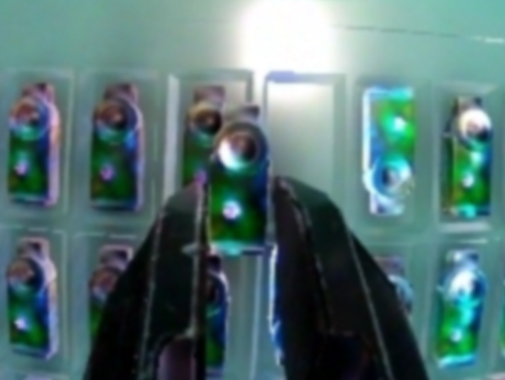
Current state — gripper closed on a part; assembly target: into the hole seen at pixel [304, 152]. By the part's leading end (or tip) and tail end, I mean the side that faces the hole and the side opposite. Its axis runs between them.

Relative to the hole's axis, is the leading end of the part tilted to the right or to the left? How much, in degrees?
2.6° left

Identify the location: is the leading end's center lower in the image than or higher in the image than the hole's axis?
lower

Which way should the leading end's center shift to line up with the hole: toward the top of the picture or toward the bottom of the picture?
up
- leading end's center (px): (238, 175)
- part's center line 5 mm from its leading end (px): (239, 178)
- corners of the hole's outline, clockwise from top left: (263, 70), (346, 73), (343, 234), (258, 232)
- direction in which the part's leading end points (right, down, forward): [0.00, -0.01, 1.00]

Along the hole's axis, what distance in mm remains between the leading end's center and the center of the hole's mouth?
Hard to tell when looking along the axis: roughly 5 to 17 mm. A look from the side would help.
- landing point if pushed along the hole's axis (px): (237, 175)
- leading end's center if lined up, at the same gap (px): (310, 150)
